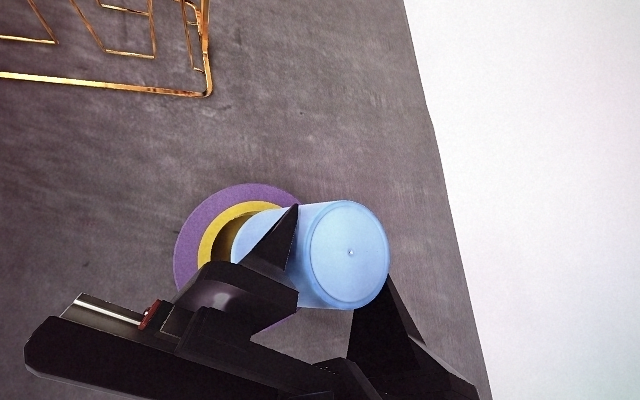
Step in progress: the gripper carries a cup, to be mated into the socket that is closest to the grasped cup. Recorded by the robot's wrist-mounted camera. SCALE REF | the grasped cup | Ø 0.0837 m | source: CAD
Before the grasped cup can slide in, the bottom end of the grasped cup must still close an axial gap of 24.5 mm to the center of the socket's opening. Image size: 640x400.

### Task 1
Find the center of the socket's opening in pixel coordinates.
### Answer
[258, 254]

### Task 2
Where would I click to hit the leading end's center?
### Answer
[279, 254]

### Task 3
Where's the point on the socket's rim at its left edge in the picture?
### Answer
[210, 254]

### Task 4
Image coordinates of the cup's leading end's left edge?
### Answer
[230, 255]

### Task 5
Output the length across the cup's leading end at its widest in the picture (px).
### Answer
96 px

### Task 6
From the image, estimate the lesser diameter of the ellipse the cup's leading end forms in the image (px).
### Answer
88 px

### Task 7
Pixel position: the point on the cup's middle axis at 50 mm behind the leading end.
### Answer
[303, 253]

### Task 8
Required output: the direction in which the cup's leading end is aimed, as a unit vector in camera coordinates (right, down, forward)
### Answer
[-0.50, 0.20, 0.84]

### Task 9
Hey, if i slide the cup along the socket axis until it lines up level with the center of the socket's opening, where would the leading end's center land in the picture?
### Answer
[271, 253]

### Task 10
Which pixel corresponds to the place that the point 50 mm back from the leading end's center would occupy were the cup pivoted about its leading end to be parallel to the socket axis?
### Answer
[299, 256]

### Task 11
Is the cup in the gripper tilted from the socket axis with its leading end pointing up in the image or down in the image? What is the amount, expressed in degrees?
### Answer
Down, 3 deg

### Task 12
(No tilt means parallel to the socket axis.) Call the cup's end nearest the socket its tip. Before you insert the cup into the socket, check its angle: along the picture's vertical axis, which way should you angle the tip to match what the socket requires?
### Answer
Up

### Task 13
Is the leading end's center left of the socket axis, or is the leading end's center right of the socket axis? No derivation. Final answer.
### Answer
Right

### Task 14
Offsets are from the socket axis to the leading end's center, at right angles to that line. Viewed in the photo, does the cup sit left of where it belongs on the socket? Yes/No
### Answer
No

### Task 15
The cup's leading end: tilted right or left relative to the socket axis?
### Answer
Left

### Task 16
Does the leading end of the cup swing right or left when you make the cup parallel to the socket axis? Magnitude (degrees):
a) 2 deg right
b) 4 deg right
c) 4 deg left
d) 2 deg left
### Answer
b
